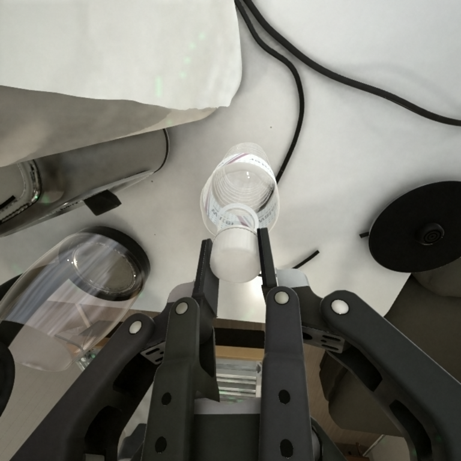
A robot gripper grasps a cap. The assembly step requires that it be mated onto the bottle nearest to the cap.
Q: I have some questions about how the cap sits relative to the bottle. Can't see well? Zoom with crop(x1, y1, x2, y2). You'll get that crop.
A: crop(190, 190, 290, 290)
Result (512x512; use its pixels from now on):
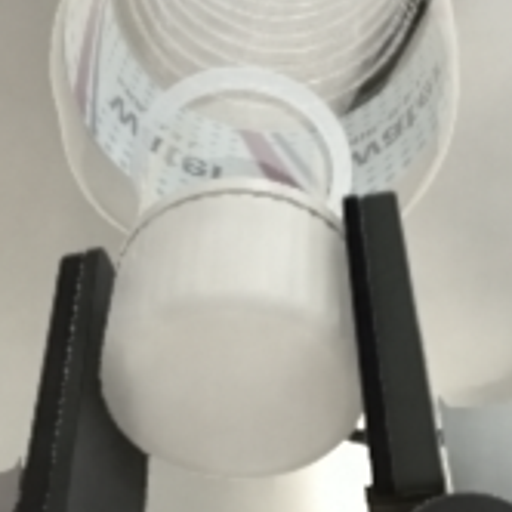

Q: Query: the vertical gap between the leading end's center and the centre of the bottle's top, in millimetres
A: 4.6

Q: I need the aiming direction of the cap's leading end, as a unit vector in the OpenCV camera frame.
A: [0.06, -0.58, 0.81]

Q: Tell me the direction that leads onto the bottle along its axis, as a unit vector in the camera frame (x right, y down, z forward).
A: [0.10, -0.49, 0.86]

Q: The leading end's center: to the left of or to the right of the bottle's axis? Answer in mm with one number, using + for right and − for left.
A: 1.6

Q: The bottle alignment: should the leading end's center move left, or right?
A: Left

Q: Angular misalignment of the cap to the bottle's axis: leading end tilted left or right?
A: Left

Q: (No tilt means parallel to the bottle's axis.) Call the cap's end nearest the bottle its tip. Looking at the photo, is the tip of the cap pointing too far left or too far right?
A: It's pointing too far left.

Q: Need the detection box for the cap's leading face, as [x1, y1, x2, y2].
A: [118, 177, 362, 366]

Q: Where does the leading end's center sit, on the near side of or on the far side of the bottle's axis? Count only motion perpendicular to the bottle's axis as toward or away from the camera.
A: Far side

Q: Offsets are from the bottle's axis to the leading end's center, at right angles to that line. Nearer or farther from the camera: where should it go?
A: nearer

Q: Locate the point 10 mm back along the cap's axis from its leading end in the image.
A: [236, 338]

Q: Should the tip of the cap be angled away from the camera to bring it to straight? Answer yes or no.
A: yes

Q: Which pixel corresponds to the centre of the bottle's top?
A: [230, 241]

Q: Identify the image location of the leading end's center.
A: [240, 278]

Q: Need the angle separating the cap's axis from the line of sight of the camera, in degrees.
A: 39

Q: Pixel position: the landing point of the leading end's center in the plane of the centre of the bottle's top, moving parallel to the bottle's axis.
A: [243, 256]
